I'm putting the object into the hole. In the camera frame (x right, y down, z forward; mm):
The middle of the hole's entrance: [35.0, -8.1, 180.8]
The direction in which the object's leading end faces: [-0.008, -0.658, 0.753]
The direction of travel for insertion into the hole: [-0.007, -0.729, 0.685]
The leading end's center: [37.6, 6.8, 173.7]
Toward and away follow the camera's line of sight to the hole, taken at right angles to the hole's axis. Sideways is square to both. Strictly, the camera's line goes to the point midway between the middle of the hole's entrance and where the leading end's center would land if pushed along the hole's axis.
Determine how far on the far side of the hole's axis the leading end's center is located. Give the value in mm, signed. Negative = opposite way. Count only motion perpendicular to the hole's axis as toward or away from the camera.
6

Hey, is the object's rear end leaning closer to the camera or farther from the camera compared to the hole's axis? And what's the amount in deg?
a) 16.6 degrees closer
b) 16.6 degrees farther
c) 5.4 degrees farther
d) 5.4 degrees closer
d

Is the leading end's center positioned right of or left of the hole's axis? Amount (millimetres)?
1 mm right

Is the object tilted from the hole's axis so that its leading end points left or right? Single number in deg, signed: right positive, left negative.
-1.6
